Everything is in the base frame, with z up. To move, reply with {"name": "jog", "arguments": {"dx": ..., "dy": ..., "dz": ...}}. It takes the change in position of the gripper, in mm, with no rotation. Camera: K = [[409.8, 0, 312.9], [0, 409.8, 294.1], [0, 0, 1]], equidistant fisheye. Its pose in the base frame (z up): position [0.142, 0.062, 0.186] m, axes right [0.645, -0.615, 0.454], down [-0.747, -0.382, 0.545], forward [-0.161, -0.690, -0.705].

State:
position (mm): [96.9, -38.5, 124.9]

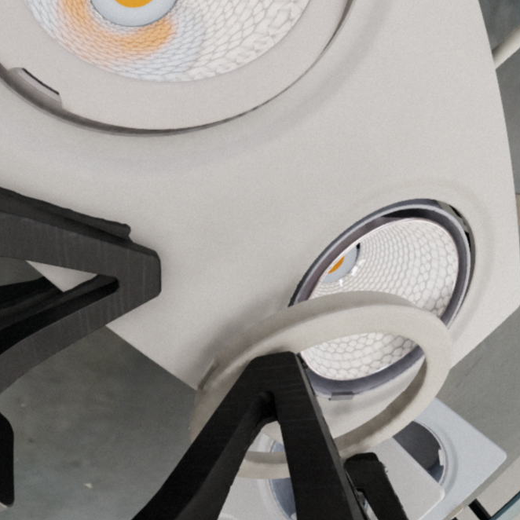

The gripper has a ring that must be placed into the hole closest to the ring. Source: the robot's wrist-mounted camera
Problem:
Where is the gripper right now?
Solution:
[96.9, -38.5, 124.9]
